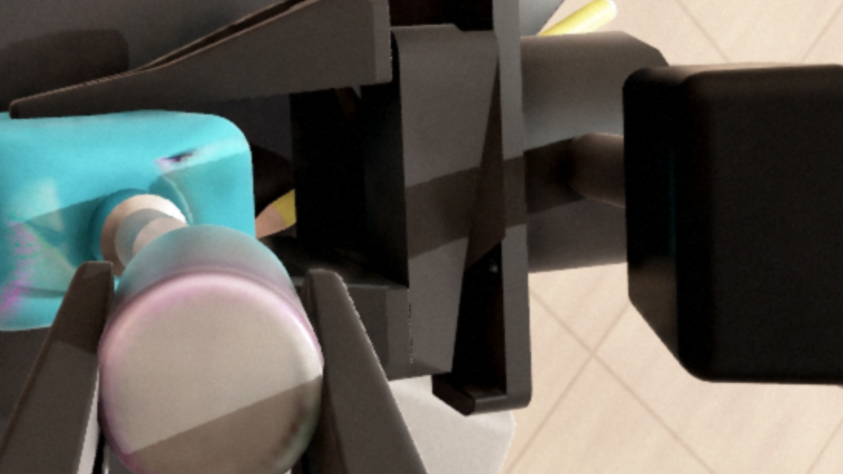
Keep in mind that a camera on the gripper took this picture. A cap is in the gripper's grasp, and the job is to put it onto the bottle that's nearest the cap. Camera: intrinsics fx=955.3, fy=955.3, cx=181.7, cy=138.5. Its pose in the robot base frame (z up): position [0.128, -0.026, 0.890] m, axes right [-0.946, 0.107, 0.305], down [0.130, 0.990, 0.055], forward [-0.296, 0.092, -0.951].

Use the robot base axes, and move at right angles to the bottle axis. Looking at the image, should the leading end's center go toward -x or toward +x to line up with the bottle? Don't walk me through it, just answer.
-x

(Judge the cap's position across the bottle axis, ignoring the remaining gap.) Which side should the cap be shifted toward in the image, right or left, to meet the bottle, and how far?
Right, 3.3 mm

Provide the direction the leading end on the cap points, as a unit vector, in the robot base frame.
[-0.32, 0.01, -0.95]

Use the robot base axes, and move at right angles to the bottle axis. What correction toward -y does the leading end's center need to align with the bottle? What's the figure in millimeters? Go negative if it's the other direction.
2.4

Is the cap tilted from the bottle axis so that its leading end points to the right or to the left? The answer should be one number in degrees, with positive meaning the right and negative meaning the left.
18

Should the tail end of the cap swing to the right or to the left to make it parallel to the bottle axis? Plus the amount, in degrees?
Right, 18 degrees

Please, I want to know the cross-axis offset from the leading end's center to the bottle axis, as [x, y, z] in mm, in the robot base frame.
[-3.5, -2.4, 0.0]

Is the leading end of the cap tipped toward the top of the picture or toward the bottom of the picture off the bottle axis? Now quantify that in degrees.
Up, 2 degrees

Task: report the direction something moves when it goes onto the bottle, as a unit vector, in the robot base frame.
[0.00, 0.00, -1.00]

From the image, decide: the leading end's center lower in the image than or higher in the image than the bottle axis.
Lower
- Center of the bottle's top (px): (166, 252)
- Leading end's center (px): (205, 316)
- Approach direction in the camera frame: [-0.31, -0.06, 0.95]
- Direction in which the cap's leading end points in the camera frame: [0.01, -0.09, 1.00]
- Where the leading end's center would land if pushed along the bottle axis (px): (144, 273)
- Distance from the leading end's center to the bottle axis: 4.3 mm
